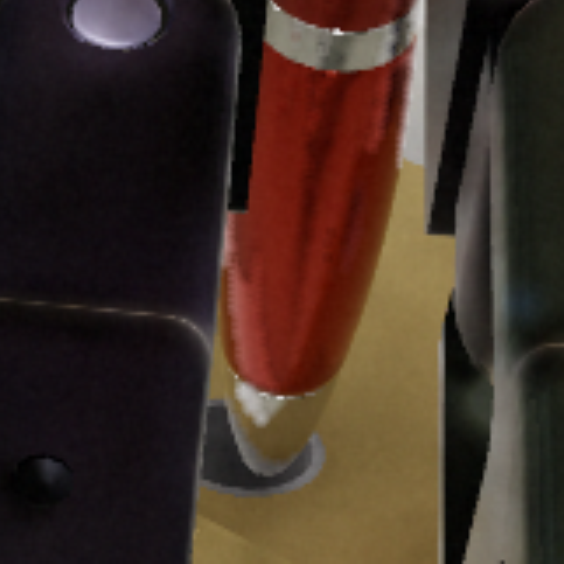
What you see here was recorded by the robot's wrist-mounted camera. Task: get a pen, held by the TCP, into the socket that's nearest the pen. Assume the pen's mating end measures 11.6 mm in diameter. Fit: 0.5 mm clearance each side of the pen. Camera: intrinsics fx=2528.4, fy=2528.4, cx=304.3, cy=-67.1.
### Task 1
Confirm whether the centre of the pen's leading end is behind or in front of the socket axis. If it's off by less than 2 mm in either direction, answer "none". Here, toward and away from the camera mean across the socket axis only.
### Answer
in front
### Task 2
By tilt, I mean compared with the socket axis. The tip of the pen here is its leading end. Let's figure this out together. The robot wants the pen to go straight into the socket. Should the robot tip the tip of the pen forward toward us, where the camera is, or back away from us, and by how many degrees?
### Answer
Forward toward us, 20 degrees.
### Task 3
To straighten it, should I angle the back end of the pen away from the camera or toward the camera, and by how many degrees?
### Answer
Away from the camera, 20 degrees
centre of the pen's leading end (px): [266, 458]
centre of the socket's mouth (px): [241, 445]
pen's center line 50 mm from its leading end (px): [330, 41]
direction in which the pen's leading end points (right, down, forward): [-0.10, 0.73, 0.67]
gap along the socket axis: 1.3 mm
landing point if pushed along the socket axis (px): [264, 472]
